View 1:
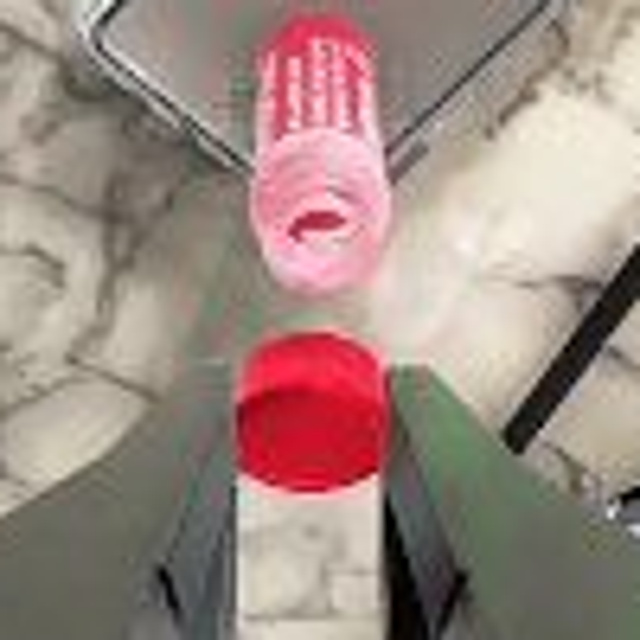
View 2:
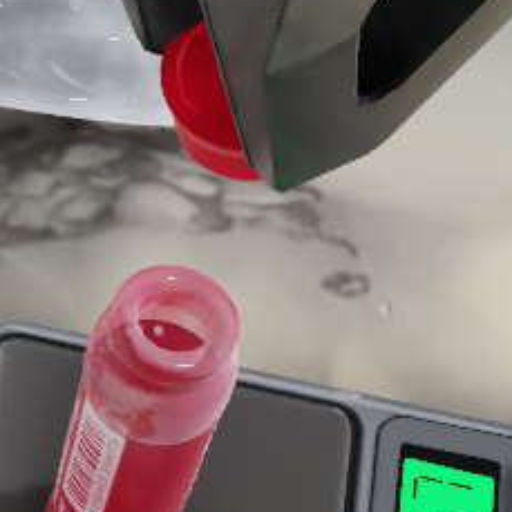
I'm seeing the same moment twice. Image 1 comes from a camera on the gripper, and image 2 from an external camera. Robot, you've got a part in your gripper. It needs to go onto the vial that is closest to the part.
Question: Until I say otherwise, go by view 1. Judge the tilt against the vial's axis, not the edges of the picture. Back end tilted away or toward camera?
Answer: away

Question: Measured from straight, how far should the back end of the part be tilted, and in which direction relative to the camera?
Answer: 13.7°, toward the camera

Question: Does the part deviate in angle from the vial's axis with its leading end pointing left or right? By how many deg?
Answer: right, 0.5°

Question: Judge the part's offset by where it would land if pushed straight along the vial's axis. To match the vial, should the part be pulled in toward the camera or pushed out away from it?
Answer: Pushed out

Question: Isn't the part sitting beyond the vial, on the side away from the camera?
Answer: No

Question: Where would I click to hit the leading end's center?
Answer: (309, 379)

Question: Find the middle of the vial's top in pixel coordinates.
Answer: (320, 244)

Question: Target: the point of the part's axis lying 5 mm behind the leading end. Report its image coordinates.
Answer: (309, 414)

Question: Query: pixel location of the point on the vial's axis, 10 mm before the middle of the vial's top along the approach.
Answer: (321, 284)

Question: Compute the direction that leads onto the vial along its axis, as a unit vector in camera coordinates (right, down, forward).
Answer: [0.01, -0.59, 0.81]

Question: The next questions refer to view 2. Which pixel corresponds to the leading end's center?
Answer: (250, 114)

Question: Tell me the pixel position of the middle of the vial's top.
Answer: (176, 316)

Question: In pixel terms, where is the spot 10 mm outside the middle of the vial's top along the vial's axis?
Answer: (190, 270)

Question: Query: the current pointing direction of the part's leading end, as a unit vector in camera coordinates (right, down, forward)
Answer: [0.12, 0.43, 0.90]

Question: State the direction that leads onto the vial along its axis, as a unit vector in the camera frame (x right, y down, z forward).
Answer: [-0.09, 0.53, 0.84]

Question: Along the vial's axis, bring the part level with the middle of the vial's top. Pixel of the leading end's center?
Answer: (191, 294)

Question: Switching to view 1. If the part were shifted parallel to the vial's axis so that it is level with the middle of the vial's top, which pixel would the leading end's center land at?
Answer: (308, 221)

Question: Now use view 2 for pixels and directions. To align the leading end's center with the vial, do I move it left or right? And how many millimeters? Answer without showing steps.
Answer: left, 1.0 mm

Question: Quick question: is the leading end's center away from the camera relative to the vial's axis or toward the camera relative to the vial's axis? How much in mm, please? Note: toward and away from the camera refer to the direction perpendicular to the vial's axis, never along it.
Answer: away, 3.6 mm

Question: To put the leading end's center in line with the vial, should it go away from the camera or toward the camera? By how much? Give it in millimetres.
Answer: toward, 3.6 mm
